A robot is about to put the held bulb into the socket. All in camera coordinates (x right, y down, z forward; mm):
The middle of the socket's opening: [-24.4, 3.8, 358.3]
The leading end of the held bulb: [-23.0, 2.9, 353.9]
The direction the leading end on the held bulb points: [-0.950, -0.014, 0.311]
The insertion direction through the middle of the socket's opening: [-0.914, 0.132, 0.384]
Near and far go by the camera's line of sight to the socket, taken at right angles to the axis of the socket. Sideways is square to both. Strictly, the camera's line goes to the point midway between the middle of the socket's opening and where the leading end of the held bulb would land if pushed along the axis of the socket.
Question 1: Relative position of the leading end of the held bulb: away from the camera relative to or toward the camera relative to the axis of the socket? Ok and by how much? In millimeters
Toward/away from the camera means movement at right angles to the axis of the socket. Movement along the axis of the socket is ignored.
Toward, 3.5 mm
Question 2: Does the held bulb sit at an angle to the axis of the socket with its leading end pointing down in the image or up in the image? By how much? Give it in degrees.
Up, 9°
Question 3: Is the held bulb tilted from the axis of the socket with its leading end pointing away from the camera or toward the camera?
Toward
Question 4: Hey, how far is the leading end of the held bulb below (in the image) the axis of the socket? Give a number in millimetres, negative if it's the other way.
-0.7
